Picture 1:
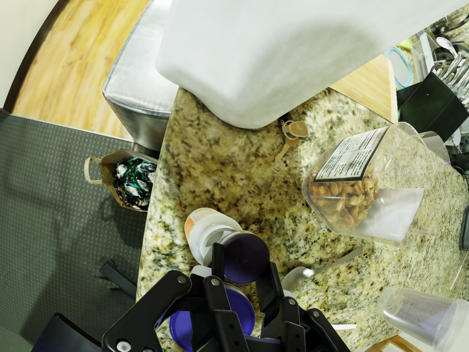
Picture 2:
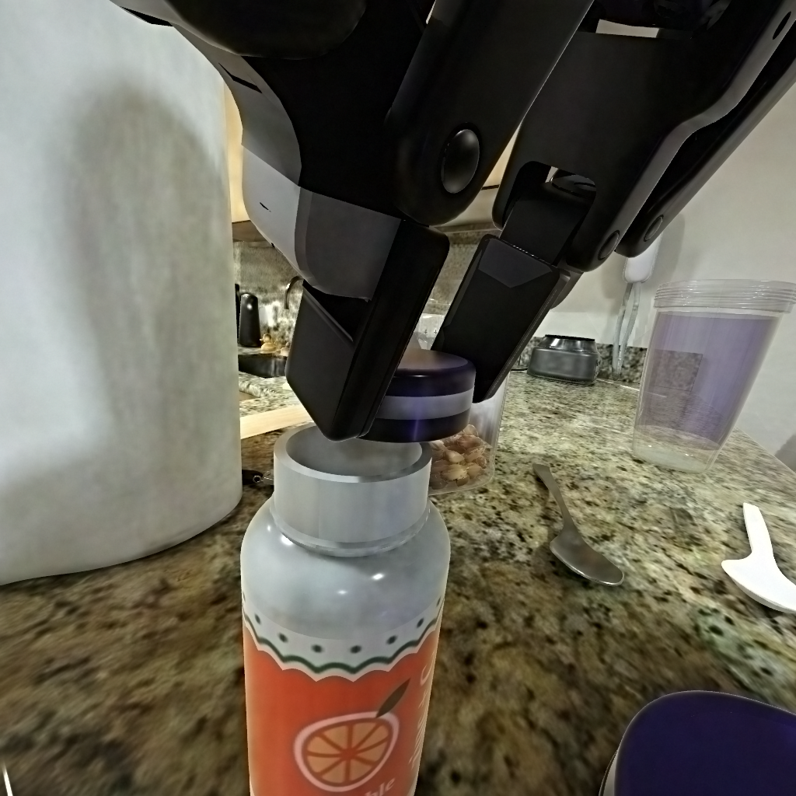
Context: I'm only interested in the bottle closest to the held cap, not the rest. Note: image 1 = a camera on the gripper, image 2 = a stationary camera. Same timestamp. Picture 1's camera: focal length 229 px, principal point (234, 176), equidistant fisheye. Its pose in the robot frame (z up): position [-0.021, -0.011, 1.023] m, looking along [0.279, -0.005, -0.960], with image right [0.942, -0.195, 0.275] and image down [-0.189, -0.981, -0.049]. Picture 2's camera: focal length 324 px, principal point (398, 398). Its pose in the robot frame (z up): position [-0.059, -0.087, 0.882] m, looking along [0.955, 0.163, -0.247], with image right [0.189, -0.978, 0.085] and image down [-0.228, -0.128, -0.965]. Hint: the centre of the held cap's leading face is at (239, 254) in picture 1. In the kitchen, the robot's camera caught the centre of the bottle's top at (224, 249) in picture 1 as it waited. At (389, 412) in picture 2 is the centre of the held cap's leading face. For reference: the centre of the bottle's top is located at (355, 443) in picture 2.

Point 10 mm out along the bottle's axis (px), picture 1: (227, 253)
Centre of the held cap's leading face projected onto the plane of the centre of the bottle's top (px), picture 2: (388, 433)
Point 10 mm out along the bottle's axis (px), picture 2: (358, 402)
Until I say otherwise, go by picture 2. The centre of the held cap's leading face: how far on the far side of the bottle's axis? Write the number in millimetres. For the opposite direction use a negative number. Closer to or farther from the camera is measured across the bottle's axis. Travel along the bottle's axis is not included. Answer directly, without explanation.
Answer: 8.3
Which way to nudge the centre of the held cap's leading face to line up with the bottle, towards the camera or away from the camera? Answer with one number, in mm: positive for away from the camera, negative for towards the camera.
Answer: -8.3
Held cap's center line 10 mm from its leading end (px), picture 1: (243, 258)
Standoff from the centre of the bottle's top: 5.7 mm
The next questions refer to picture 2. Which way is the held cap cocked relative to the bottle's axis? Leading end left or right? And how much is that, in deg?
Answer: Right, 0.9°
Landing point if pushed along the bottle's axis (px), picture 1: (237, 252)
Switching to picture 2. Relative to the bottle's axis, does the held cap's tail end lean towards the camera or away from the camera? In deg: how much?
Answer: Towards, 1.4°
